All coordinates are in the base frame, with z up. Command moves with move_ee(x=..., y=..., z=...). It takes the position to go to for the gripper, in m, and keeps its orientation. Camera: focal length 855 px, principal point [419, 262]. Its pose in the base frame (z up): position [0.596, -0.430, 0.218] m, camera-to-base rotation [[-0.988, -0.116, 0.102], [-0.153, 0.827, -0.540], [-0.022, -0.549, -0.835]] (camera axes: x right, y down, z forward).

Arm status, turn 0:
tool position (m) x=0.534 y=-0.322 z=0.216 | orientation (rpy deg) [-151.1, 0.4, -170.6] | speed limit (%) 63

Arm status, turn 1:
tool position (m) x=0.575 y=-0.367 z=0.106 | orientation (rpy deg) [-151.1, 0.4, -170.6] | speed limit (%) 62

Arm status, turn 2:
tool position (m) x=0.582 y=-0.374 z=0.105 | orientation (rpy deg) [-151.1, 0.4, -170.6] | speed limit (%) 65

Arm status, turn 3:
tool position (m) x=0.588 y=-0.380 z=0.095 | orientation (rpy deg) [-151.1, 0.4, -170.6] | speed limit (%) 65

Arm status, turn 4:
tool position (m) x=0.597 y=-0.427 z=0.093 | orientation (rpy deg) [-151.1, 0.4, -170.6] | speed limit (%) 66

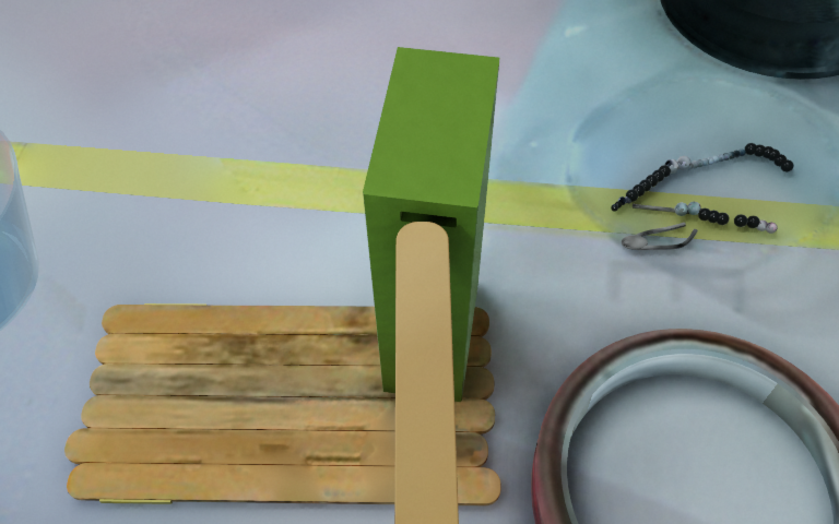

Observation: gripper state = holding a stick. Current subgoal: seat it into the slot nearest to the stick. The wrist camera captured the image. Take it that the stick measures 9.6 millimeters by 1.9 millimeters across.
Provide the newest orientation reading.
[-151.1, 0.4, -170.6]

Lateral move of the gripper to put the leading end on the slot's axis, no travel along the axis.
move_ee(x=0.597, y=-0.427, z=0.089)
